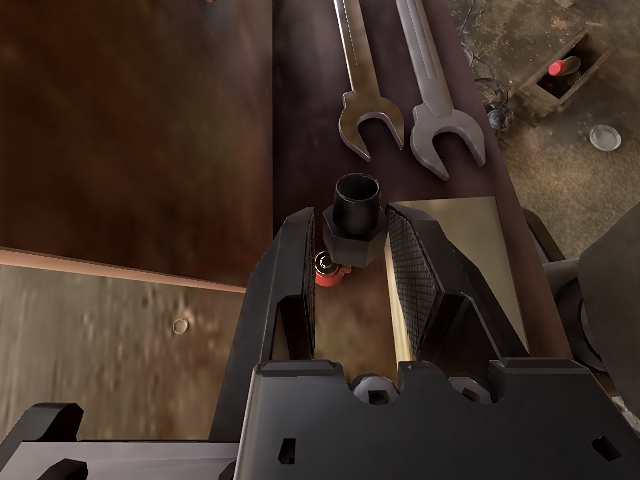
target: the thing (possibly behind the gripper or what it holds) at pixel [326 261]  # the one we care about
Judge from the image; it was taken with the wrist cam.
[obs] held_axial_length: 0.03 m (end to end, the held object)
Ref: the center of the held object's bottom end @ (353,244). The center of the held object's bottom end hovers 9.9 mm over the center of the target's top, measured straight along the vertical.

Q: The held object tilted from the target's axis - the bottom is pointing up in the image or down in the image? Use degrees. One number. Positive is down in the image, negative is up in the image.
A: 26
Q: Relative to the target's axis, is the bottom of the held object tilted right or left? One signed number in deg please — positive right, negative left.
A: 0
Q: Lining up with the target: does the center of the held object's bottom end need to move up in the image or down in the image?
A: Down
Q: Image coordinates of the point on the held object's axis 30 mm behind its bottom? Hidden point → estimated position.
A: (358,186)
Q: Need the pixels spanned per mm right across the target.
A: 2.3
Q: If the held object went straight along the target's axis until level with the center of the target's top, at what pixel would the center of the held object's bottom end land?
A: (351,249)
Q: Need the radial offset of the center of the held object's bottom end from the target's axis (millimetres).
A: 12 mm
